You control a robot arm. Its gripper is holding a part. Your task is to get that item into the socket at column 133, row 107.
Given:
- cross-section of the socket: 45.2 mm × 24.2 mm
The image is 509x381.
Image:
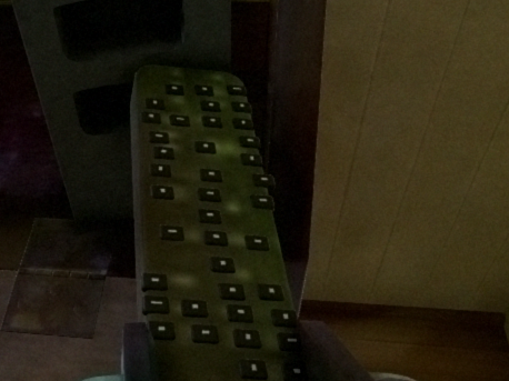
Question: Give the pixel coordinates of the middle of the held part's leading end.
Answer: (184, 86)
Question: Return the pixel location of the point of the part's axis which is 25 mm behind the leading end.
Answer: (189, 129)
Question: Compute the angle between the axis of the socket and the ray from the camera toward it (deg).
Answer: 39 degrees
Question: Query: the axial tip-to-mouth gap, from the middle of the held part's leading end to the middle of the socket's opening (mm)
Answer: 2.1 mm
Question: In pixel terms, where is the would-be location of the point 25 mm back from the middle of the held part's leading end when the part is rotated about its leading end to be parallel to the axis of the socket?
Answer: (189, 129)
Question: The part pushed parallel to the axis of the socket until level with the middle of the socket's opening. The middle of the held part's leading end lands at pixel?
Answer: (183, 82)
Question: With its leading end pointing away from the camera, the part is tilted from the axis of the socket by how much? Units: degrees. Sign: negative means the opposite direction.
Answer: 1
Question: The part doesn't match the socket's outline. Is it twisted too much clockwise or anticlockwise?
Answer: clockwise
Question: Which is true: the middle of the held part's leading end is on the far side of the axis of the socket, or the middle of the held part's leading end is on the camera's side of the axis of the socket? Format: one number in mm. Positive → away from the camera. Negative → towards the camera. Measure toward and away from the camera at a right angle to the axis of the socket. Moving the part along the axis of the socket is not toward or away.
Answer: -9.5
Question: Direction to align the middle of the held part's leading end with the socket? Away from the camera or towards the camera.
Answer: away
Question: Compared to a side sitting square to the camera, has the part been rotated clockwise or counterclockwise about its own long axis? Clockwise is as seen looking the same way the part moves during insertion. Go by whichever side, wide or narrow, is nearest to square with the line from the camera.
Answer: clockwise
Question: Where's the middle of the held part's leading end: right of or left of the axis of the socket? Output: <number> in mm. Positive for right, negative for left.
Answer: 20.6
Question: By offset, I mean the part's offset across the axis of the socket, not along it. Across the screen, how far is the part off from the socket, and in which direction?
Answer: 20.6 mm to the right
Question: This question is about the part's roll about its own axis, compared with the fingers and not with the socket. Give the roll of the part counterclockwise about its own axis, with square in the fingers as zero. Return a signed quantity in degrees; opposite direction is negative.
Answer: -6
